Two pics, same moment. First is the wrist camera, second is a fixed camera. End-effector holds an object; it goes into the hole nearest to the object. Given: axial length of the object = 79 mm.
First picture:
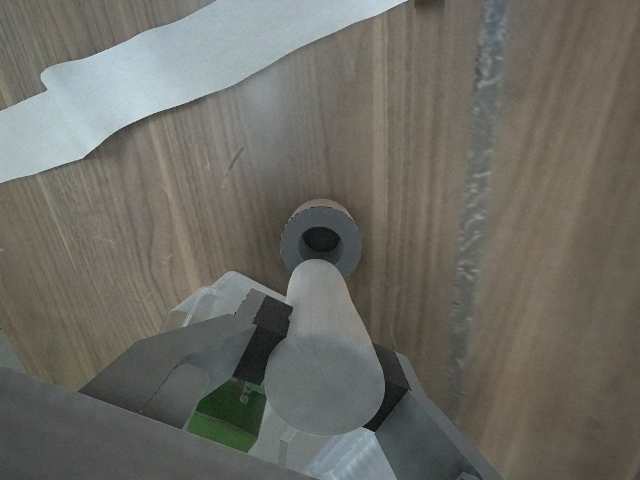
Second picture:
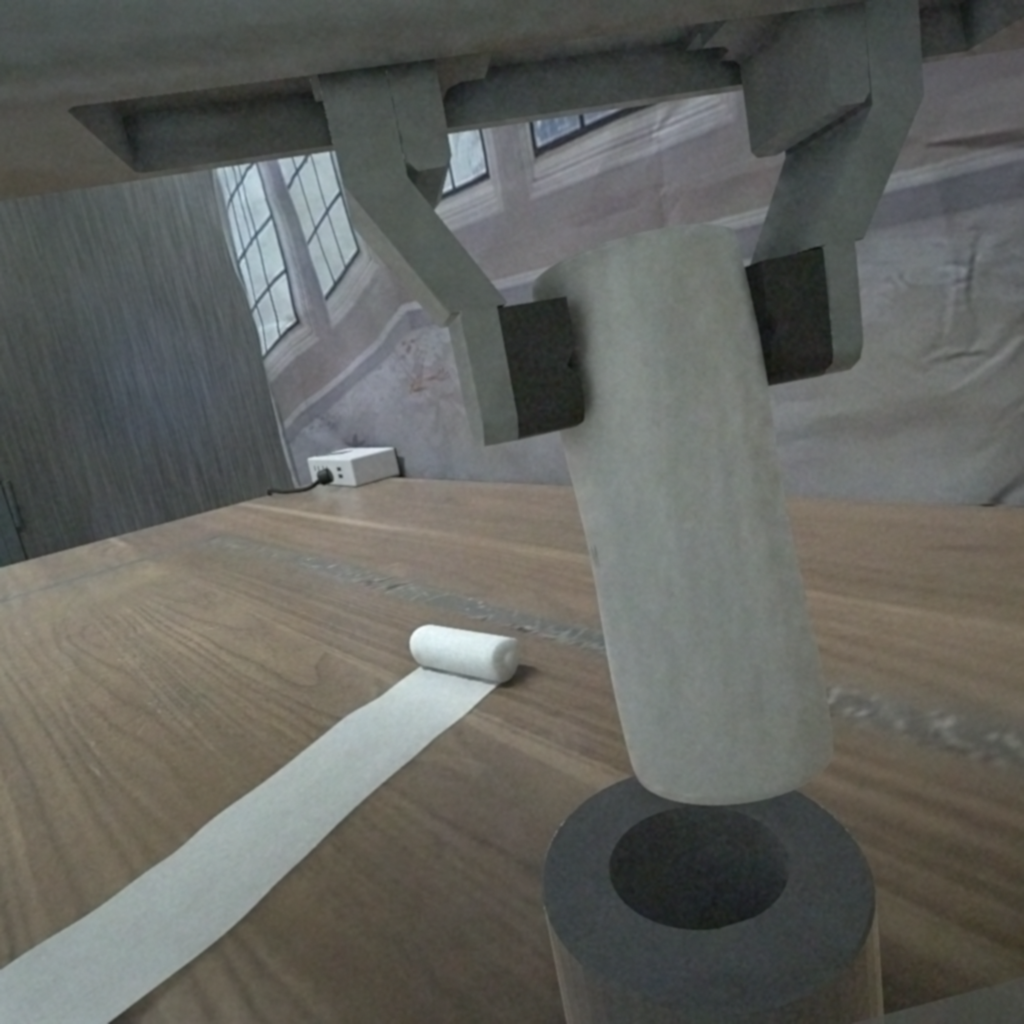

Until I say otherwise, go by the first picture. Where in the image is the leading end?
(317, 282)
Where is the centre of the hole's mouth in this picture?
(320, 247)
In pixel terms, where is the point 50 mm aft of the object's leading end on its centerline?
(320, 326)
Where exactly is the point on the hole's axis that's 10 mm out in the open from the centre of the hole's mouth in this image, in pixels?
(320, 252)
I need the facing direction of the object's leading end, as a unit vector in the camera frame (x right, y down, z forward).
[-0.04, -0.15, 0.99]
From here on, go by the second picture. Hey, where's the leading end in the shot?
(731, 758)
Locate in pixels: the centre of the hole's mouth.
(696, 861)
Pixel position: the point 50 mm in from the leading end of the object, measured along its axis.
(669, 449)
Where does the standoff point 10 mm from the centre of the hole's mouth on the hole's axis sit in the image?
(690, 814)
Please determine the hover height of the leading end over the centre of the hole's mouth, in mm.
28 mm
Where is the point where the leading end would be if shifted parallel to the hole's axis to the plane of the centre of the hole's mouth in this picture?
(747, 903)
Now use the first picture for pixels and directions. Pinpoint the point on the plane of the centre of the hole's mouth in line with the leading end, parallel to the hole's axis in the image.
(318, 263)
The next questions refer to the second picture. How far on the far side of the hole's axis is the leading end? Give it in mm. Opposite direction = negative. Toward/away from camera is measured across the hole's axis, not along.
-10
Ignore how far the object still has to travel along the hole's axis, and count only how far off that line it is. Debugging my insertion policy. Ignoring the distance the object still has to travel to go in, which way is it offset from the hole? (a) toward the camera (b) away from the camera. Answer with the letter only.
a
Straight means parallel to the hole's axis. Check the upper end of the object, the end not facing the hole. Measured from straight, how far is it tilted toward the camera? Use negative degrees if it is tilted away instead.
-8°
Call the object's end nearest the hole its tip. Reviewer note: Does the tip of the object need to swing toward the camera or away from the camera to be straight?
The tip needs to swing 8° away from the camera.
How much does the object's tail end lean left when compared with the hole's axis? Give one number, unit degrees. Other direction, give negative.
+4
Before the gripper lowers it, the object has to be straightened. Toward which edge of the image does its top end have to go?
Right
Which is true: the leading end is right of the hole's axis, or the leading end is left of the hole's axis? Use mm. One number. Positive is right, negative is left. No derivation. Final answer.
+8
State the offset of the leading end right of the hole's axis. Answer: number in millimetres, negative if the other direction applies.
+8
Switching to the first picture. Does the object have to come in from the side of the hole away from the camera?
Yes
